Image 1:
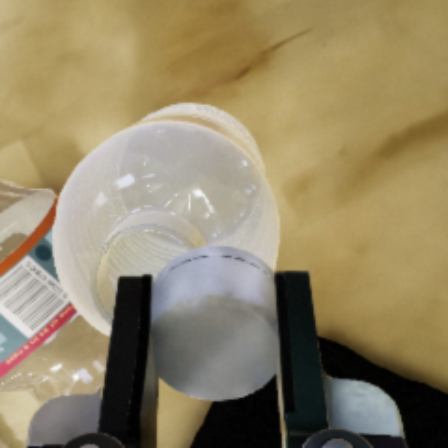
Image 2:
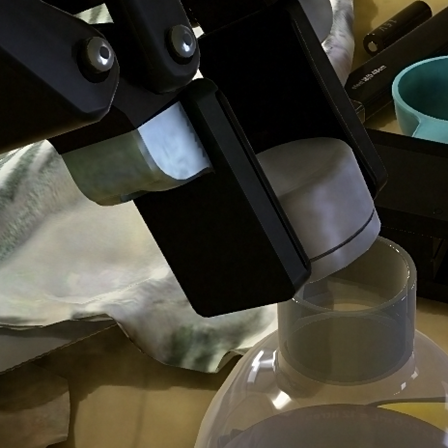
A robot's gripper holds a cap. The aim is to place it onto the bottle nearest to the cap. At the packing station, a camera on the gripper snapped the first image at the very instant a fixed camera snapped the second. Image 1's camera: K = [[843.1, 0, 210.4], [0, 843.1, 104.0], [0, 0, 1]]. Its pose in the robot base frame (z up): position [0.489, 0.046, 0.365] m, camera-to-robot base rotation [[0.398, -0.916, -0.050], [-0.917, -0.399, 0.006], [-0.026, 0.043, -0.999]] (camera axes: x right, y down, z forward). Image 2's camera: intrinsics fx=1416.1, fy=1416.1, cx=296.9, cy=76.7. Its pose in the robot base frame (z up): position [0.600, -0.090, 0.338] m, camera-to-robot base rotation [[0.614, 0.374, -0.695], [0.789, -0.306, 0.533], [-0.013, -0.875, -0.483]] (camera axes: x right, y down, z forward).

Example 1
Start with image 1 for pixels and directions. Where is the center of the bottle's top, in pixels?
(147, 282)
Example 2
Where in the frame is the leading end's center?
(216, 298)
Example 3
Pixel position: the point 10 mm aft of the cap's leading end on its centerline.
(215, 331)
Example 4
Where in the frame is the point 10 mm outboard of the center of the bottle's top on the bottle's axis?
(142, 294)
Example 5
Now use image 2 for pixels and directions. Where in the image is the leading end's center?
(308, 249)
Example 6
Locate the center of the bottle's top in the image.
(346, 270)
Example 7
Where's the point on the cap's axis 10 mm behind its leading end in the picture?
(287, 198)
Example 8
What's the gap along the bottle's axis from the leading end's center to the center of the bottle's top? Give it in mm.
14.6 mm
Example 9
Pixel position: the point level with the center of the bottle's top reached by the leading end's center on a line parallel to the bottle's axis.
(309, 318)
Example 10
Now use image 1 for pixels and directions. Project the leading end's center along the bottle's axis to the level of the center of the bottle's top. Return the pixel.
(218, 280)
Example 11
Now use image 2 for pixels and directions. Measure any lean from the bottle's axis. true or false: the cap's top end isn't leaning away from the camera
false
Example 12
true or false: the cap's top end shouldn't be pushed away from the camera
true
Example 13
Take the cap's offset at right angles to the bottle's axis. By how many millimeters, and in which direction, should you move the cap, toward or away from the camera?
13.9 mm away from the camera
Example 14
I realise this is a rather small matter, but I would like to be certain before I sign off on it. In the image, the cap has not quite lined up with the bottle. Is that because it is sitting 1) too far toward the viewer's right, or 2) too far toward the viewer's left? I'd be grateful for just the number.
2
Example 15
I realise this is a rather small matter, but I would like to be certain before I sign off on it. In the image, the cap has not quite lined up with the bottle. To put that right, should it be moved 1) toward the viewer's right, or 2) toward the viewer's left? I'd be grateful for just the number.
1
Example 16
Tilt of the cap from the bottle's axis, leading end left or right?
Right
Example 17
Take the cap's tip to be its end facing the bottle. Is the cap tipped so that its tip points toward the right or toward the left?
Its tip points toward the right.
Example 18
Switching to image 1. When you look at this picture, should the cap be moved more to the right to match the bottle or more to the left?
left
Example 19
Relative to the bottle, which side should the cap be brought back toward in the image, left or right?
Left
